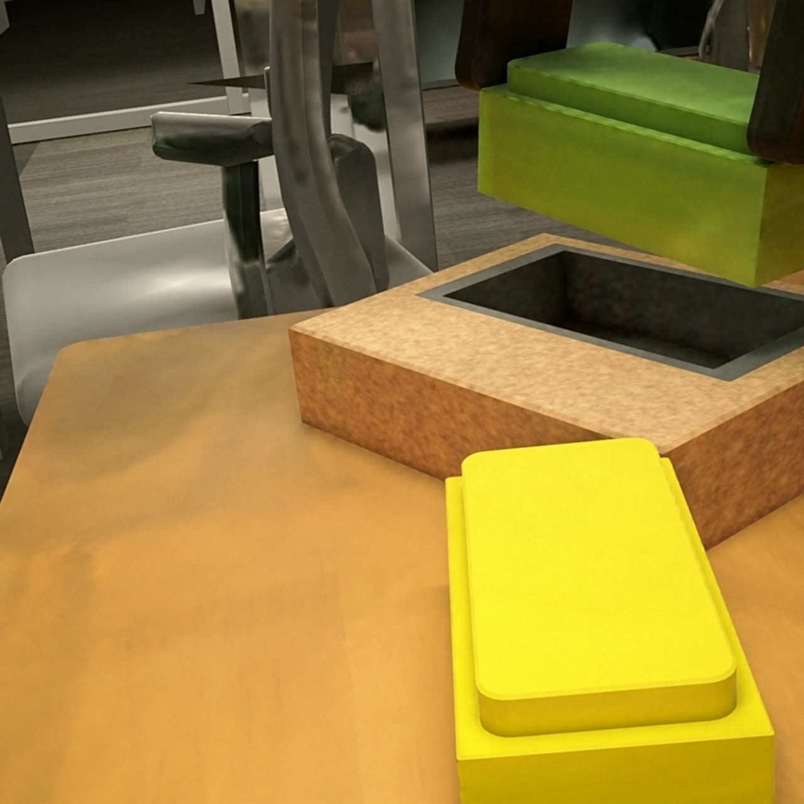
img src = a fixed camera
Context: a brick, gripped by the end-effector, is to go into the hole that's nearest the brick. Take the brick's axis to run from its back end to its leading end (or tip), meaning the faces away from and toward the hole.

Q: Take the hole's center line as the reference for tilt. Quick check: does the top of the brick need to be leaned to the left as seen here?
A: Yes.

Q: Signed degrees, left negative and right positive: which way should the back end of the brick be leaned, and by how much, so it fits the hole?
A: -6.0°

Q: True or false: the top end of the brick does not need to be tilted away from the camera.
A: False

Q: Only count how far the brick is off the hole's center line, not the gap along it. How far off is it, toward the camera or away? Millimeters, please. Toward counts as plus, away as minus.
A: +1.6 mm

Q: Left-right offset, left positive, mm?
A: -7.0 mm

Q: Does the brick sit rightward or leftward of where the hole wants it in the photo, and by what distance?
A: Rightward, 7.0 mm

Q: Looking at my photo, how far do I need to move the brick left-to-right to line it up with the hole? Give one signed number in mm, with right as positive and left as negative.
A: -7.0 mm
